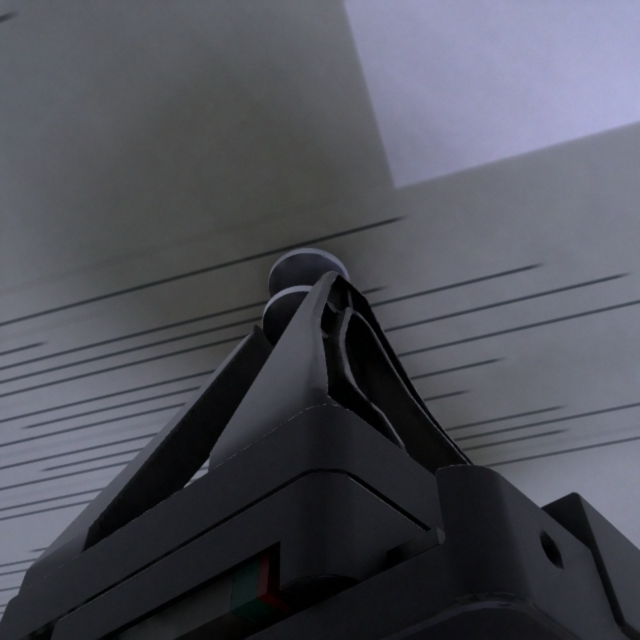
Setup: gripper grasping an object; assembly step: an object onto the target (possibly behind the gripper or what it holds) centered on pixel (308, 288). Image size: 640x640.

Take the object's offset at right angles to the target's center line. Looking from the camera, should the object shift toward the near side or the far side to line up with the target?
Near side
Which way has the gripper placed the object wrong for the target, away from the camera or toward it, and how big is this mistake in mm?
Away from the camera, 3.2 mm.
